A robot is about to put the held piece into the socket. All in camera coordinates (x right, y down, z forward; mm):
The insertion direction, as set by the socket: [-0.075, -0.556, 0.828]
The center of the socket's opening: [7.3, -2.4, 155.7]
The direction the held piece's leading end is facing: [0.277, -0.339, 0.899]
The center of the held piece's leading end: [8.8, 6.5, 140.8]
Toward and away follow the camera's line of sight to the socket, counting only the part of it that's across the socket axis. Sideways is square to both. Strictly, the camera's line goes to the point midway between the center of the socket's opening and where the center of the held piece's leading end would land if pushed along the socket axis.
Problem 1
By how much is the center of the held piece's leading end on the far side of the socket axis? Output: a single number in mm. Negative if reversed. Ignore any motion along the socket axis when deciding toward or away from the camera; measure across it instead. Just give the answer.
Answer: -0.8
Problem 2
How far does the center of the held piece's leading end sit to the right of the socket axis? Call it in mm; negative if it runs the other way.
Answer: 0.4
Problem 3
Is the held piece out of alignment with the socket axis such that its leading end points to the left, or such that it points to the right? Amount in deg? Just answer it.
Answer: right, 17°
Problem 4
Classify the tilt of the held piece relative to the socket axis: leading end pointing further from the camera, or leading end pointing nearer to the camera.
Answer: further
